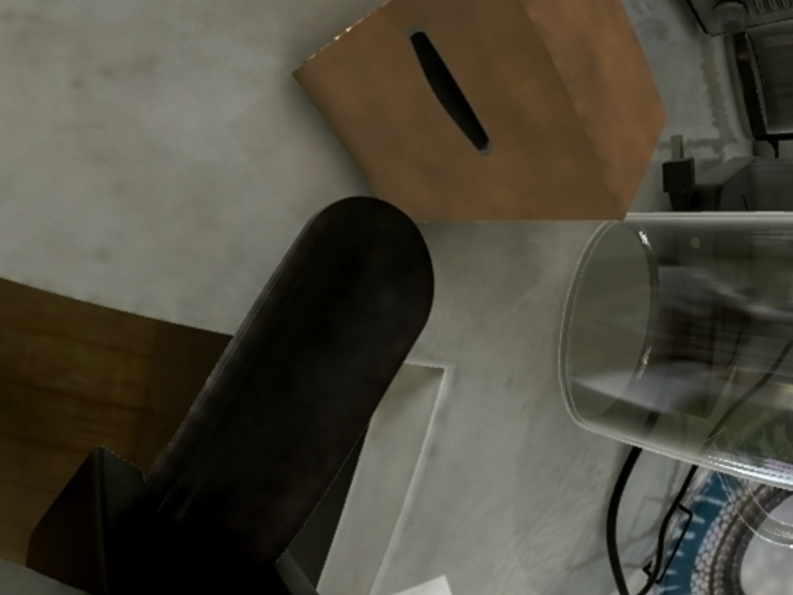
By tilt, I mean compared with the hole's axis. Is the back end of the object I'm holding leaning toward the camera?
Yes.
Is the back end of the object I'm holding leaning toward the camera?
Yes.
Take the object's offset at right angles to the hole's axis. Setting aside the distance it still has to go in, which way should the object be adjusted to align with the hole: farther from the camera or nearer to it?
Farther
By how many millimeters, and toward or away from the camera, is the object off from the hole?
2 mm toward the camera.
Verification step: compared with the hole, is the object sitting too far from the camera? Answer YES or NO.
NO
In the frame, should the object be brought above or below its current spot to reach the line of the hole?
Above
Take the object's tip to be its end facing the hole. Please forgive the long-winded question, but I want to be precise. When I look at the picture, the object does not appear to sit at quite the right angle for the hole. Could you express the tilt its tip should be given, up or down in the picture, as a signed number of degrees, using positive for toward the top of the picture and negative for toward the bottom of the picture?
-12°
